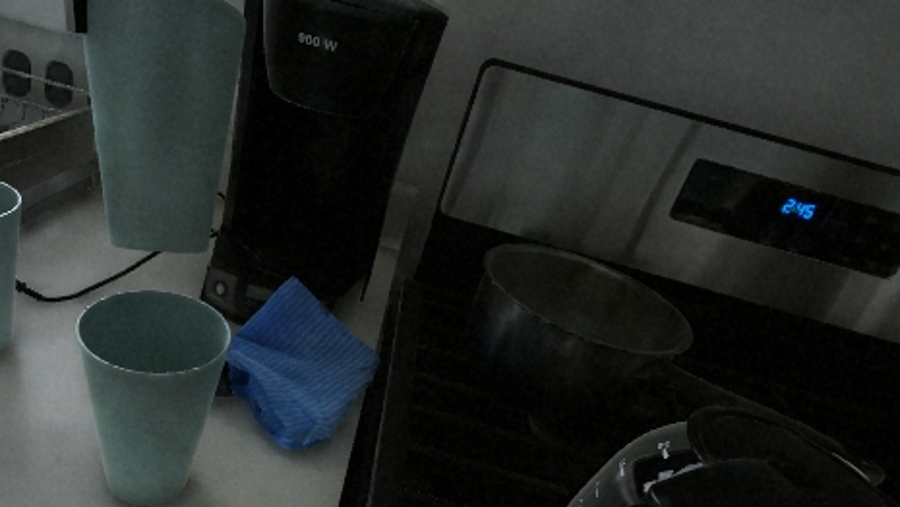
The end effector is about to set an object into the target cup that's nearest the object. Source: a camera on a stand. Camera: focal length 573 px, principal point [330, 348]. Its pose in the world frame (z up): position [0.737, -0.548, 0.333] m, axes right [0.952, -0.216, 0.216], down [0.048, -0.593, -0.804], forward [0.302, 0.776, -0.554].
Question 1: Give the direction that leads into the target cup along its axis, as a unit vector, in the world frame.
[0.00, 0.00, -1.00]

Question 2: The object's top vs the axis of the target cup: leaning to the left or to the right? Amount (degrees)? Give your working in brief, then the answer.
Leading end at [159, 249]
50 mm back along its center line: [161, 162]
If it were straight, that would be at [164, 167]
The difference has a component of 3.0 px to the left
At about 1.86 px/mm, that's 3.0 / 1.86 = 1.6 mm
Its top leans asin(1.6 / 50) = 2° that way, so its leading end points to the right
Final answer: left, 2 degrees

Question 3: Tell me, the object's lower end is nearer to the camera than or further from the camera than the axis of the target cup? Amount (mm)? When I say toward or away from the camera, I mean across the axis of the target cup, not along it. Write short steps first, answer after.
Leading end at [159, 249], target cup at [156, 328]
Gap along the axis ≈ 39.1 mm
Pushed straight in, it lands at [156, 304]
Its miss has a component of 23.4 px further from the camera
Scale that way ≈ 0.89 px/mm
Offset = 23.4 / 0.89 = 26.3 mm
Final answer: further, 26.3 mm

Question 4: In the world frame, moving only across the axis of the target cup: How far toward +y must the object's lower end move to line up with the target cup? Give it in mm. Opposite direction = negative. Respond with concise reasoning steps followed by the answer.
Move to the right ≈ 1.0 mm, along [1.00, -0.01, 0.00]
Move further from the camera ≈ -26.3 mm, along [0.01, 1.00, 0.00]
y: 1.0 × -0.01 + -26.3 × 1.0 = -26.3 mm
Final answer: -26.3

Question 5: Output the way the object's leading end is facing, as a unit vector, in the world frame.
[0.03, -0.41, -0.91]

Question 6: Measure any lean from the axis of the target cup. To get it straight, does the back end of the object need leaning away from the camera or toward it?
Toward the camera

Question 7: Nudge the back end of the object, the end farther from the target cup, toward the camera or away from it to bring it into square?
Toward the camera
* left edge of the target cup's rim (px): [79, 323]
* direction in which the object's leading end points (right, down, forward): [-0.08, 0.98, 0.20]
